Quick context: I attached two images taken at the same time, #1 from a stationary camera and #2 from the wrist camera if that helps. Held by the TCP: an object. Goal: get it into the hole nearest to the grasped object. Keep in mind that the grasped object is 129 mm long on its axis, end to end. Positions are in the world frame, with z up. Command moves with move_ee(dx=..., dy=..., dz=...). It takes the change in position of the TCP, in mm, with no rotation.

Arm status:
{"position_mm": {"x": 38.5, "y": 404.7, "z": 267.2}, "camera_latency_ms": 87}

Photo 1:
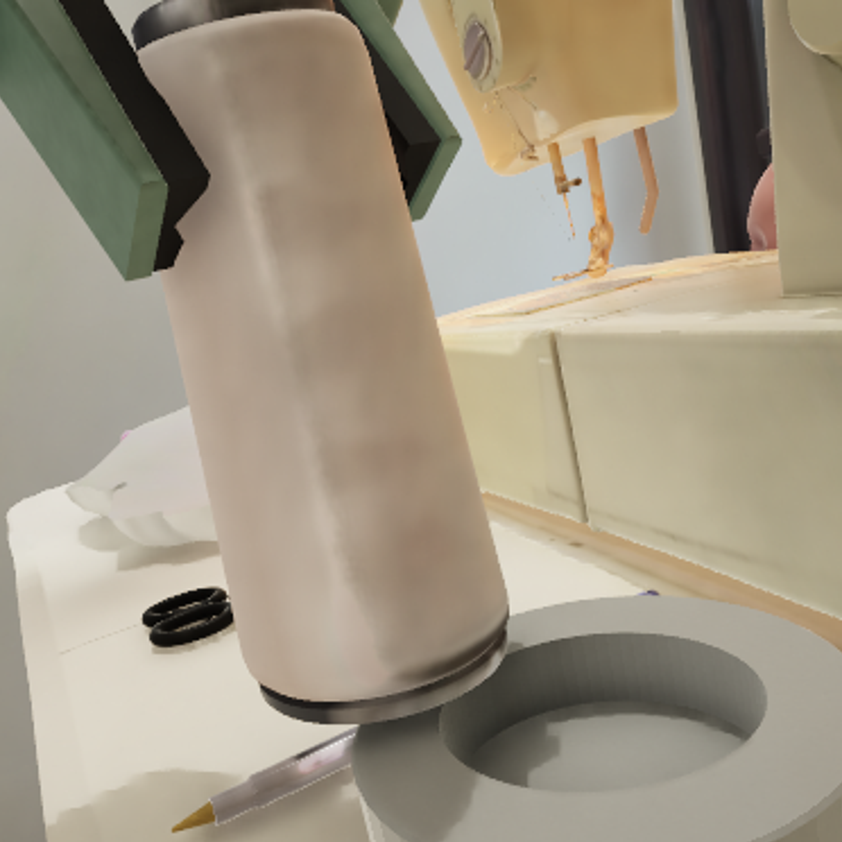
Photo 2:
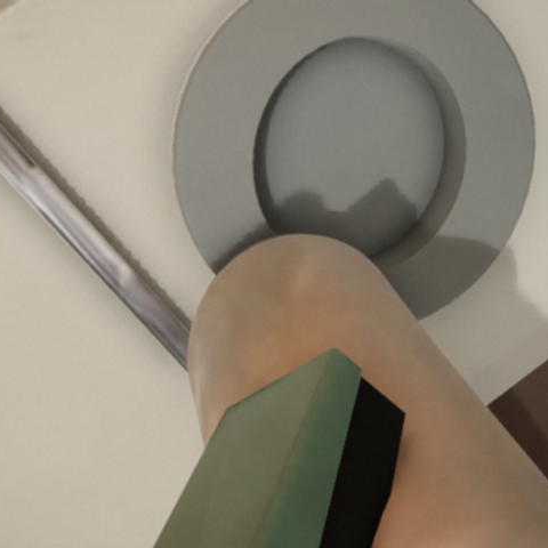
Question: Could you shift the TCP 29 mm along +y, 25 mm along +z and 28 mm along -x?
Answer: move_ee(dx=-28.0, dy=29.0, dz=25.0)
